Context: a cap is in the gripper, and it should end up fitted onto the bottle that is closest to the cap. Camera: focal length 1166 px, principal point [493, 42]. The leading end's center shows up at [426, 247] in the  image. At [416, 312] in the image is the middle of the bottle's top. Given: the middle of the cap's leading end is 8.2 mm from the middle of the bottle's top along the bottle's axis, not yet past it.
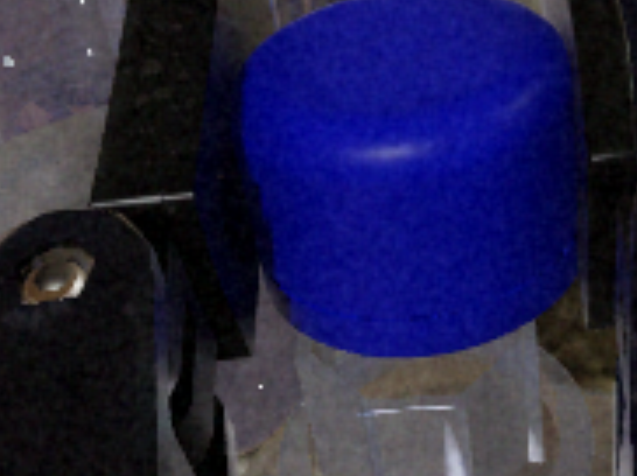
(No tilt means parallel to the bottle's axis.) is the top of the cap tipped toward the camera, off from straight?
no

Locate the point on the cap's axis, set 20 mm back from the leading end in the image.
[397, 53]

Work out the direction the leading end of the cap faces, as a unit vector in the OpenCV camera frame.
[0.09, 0.88, 0.46]

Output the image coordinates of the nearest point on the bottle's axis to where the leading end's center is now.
[408, 249]

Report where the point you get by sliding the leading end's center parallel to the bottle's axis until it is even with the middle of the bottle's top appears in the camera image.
[434, 309]
